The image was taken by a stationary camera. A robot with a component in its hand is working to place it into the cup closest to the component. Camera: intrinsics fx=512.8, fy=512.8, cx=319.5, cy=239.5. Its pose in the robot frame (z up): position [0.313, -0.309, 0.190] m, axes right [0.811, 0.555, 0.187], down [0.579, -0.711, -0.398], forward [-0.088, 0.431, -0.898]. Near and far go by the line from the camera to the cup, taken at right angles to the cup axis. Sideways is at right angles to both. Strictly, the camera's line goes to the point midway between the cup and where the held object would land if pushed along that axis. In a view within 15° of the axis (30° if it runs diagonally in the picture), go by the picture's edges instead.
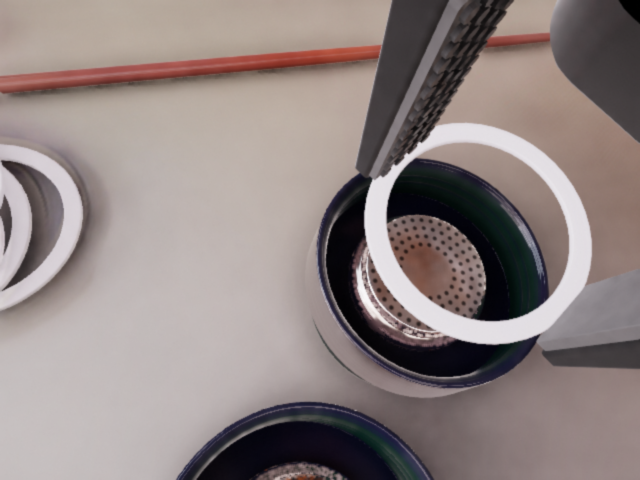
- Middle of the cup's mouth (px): (436, 262)
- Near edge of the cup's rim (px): (355, 336)
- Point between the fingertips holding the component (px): (473, 238)
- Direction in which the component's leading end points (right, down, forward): [-0.11, 0.32, 0.94]
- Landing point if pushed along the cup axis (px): (451, 251)

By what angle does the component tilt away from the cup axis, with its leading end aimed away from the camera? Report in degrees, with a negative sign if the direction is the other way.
+6.8

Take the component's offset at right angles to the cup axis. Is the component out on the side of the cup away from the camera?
Yes

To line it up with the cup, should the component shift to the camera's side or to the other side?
the camera's side

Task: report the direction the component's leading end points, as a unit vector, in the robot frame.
[0.01, 0.12, -0.99]

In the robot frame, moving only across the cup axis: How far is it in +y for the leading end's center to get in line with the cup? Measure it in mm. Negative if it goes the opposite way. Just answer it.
-5.7

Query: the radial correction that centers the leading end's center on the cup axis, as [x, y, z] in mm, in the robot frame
[-1.8, -5.7, 0.0]

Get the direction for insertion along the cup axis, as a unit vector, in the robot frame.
[0.00, 0.00, -1.00]
